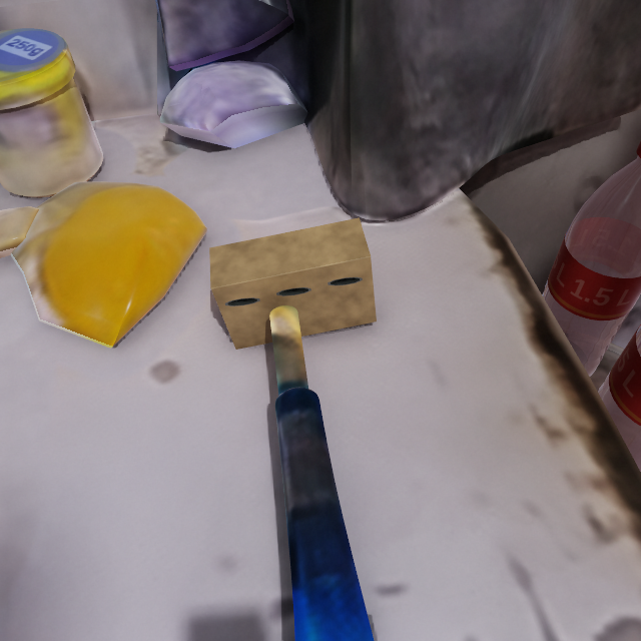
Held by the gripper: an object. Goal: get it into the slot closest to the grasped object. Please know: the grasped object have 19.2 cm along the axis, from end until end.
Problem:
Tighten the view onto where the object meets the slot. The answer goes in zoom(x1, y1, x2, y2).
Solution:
zoom(240, 270, 350, 380)
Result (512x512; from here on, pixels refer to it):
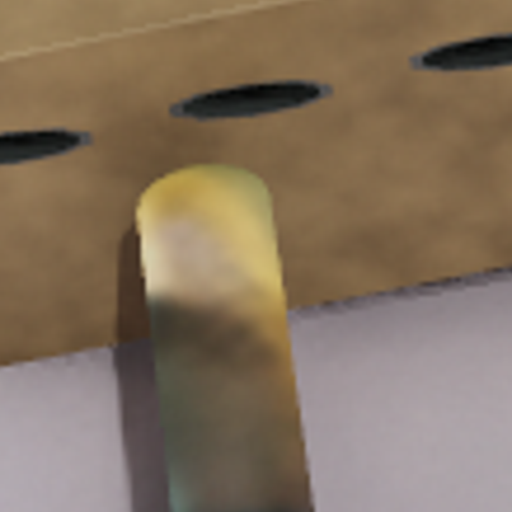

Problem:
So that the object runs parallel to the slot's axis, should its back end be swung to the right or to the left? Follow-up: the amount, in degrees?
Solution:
0°
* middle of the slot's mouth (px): [250, 100]
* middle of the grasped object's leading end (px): [198, 166]
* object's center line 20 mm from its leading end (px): [219, 324]
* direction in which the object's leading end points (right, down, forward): [-0.14, -0.76, 0.64]
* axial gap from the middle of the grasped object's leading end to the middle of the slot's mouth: 6.0 mm
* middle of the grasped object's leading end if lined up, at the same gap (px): [257, 143]
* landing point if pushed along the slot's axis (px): [192, 122]
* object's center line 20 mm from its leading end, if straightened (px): [220, 321]
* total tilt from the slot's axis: 1°
